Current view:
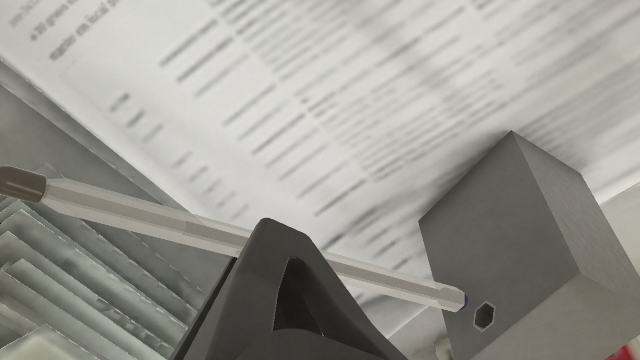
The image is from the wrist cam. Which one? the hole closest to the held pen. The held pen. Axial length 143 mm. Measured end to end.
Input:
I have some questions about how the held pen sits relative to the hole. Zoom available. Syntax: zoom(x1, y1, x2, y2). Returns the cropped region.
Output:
zoom(380, 220, 520, 360)
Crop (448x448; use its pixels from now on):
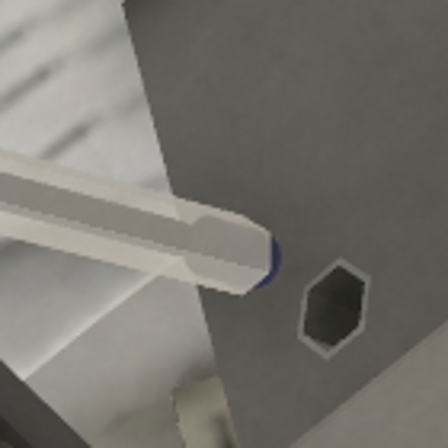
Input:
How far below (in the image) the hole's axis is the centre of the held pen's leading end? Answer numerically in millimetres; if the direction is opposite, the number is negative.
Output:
-1.2
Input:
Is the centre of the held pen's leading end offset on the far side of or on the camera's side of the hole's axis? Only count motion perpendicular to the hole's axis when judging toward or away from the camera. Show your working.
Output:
Leading end at [259, 259], hole at [333, 308]
Gap along the axis ≈ 9.2 mm
Pushed straight in, it lands at [327, 291]
Its miss has a component of 12.5 px away from the camera
Scale that way ≈ 6.76 px/mm
Offset = 12.5 / 6.76 = 1.8 mm
So: Far side
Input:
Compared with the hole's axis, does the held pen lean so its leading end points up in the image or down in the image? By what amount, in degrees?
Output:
Up, 7°
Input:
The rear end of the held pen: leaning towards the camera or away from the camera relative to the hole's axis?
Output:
Towards
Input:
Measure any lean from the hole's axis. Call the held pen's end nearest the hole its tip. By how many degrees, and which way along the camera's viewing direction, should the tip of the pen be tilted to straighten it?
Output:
10° toward the camera
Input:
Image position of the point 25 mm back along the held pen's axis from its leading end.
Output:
[77, 211]
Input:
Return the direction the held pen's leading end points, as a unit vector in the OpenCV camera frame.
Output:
[0.78, 0.27, 0.57]
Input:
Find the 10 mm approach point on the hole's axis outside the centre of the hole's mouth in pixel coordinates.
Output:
[259, 273]
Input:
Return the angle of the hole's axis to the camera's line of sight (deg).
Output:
50°
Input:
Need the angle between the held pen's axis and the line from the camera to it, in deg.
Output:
42°
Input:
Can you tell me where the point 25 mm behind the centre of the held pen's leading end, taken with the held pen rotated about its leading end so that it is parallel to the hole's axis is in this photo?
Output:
[63, 167]
